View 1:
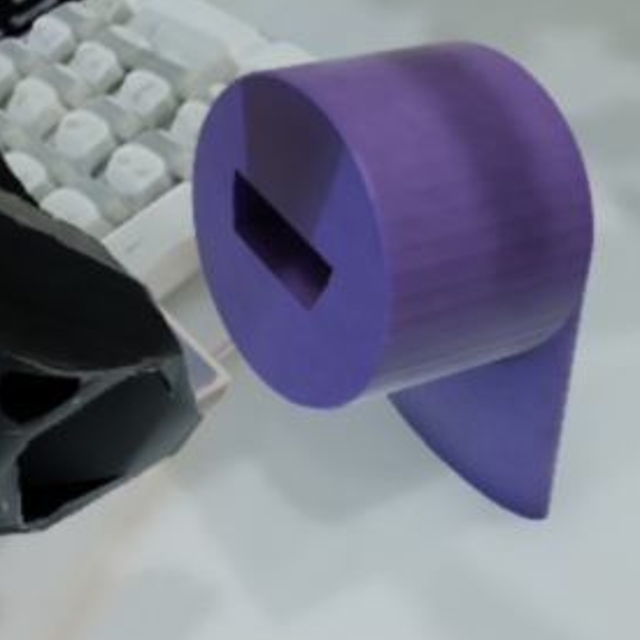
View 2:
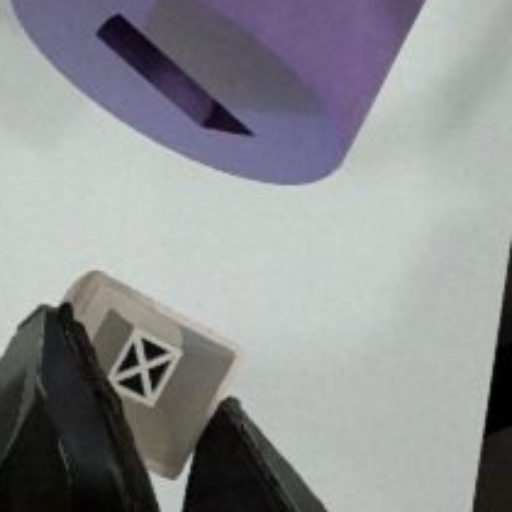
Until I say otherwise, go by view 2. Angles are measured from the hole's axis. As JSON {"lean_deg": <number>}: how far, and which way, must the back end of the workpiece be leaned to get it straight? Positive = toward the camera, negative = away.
{"lean_deg": 14}
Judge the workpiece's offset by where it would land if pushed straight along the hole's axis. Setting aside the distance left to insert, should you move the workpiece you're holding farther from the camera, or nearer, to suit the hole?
Nearer
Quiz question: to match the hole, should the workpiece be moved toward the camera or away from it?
Toward it
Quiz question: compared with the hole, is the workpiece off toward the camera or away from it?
Away from it
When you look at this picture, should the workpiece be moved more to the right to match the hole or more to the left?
left
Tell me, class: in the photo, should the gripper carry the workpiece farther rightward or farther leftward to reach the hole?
It should carry it farther leftward.
